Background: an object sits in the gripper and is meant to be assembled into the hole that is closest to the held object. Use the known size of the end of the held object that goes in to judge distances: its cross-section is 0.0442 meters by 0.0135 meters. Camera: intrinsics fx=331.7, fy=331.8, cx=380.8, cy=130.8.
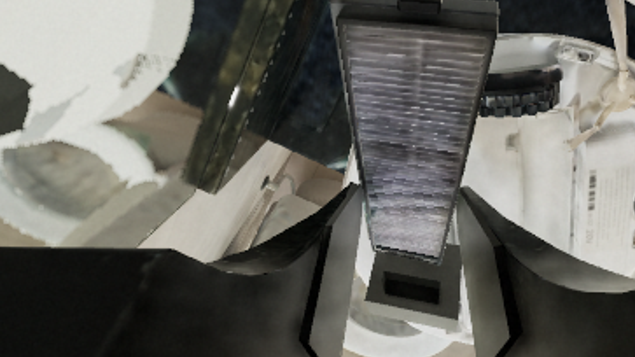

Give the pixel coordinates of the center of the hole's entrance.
[409, 287]

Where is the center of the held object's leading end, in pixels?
[404, 247]

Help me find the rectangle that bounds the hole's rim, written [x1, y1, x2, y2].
[382, 271, 440, 304]

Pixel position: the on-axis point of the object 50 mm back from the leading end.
[405, 204]

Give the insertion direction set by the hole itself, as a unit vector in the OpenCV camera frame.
[0.10, 0.67, 0.73]

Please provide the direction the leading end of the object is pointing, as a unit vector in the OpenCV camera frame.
[0.04, 0.67, 0.74]

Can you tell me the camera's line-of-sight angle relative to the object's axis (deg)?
23 degrees

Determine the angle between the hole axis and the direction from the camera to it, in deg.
17 degrees

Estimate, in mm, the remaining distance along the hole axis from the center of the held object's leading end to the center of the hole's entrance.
Unclear at this size: about 78 to 110 mm. A closer look would settle it.

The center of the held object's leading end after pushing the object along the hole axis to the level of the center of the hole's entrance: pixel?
[410, 300]

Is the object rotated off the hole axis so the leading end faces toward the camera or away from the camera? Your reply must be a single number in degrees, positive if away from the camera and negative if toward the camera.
0

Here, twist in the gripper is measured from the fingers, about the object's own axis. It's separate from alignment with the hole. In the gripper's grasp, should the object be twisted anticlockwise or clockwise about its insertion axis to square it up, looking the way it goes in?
Anticlockwise

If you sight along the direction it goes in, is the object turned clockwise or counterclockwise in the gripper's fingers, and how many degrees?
Clockwise, 10 degrees

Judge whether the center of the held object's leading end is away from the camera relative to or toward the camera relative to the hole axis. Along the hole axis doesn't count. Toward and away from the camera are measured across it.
toward

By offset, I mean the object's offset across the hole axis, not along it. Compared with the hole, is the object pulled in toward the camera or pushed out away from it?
Pulled in

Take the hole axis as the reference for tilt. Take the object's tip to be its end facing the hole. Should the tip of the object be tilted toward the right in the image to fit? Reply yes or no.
yes

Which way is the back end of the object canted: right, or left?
It's canted right.
